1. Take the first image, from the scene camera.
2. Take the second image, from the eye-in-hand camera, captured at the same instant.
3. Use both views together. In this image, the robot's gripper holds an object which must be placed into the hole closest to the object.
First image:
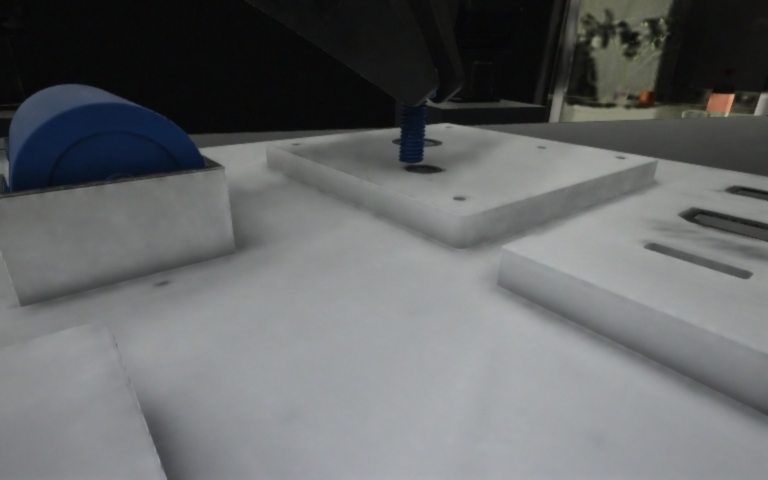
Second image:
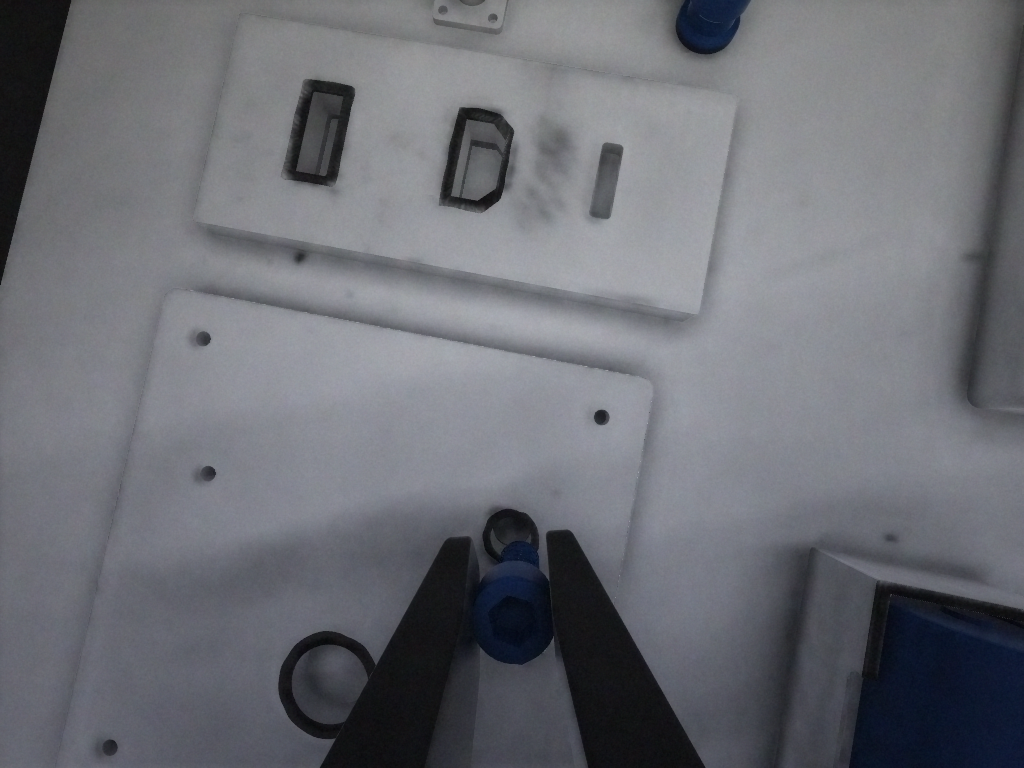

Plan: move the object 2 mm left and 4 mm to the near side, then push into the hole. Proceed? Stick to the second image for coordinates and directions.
Yes. It's already straight, so go ahead.
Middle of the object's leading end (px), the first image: (410, 160)
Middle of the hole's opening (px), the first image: (423, 169)
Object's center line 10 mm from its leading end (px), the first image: (412, 129)
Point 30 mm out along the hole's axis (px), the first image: (428, 71)
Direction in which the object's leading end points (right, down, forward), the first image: [-0.04, 0.92, 0.38]
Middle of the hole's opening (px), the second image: (510, 538)
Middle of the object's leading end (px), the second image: (519, 560)
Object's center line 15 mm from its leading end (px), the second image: (516, 587)
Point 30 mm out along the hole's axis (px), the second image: (503, 595)
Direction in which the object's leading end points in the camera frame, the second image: [0.05, 0.06, 1.00]
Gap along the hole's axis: 3 mm
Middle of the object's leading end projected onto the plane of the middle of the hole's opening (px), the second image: (519, 556)
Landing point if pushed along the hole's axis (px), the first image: (410, 168)
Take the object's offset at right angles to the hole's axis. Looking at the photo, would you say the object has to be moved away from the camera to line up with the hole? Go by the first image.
No
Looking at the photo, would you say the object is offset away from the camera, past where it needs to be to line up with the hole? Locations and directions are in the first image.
Yes
